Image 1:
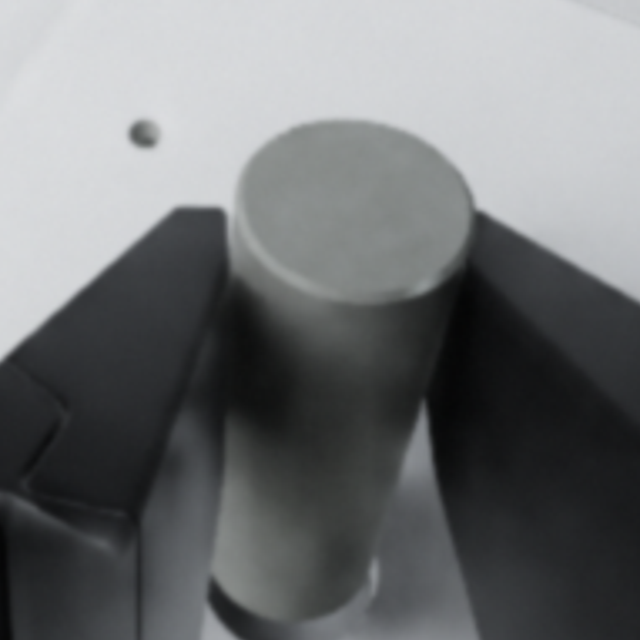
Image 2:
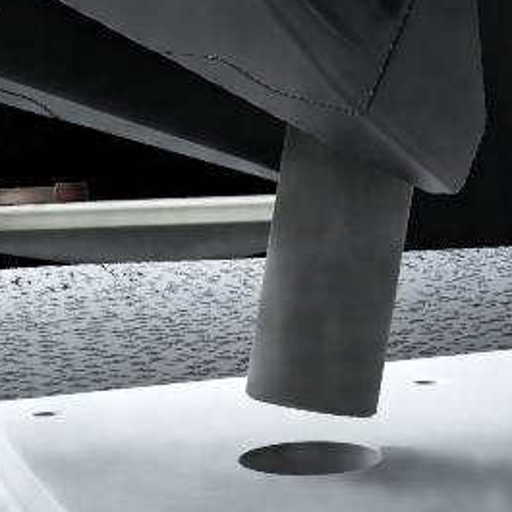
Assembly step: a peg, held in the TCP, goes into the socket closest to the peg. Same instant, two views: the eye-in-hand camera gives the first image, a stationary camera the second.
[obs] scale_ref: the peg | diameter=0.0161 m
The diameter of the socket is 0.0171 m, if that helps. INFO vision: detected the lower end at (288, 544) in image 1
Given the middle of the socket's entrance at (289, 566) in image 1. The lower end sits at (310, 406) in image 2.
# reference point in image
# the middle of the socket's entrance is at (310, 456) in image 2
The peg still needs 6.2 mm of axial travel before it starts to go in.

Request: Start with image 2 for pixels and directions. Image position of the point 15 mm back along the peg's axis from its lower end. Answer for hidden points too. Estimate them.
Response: (329, 284)
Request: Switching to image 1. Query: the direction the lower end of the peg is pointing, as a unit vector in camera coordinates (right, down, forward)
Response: [-0.05, 0.60, 0.80]
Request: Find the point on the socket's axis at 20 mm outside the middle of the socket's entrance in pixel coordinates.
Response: (292, 507)
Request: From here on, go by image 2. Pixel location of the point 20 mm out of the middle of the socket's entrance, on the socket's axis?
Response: (305, 293)
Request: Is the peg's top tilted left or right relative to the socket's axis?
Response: right
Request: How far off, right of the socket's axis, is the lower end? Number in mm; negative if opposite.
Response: 0.2
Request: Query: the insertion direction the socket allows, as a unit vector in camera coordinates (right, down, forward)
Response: [0.04, 0.99, 0.14]
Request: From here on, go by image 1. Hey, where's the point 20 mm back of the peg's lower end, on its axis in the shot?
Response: (310, 434)
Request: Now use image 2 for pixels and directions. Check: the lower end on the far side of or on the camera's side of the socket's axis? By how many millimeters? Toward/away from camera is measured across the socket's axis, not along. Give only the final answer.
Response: 0.5 mm to the far side
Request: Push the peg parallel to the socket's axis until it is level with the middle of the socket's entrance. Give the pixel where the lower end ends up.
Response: (311, 455)
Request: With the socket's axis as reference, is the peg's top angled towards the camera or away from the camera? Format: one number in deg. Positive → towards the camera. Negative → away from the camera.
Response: -6
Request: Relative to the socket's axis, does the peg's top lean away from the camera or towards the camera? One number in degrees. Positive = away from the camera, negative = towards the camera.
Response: 6
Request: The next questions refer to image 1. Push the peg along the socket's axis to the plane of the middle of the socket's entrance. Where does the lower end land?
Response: (287, 561)
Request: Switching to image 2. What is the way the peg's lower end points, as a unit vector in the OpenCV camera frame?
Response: [-0.15, 0.99, 0.04]
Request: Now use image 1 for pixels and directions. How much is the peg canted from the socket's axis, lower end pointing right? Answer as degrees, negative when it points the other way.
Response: -5
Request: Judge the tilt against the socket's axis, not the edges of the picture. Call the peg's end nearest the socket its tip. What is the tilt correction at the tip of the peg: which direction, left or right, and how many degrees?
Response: Right, 5°
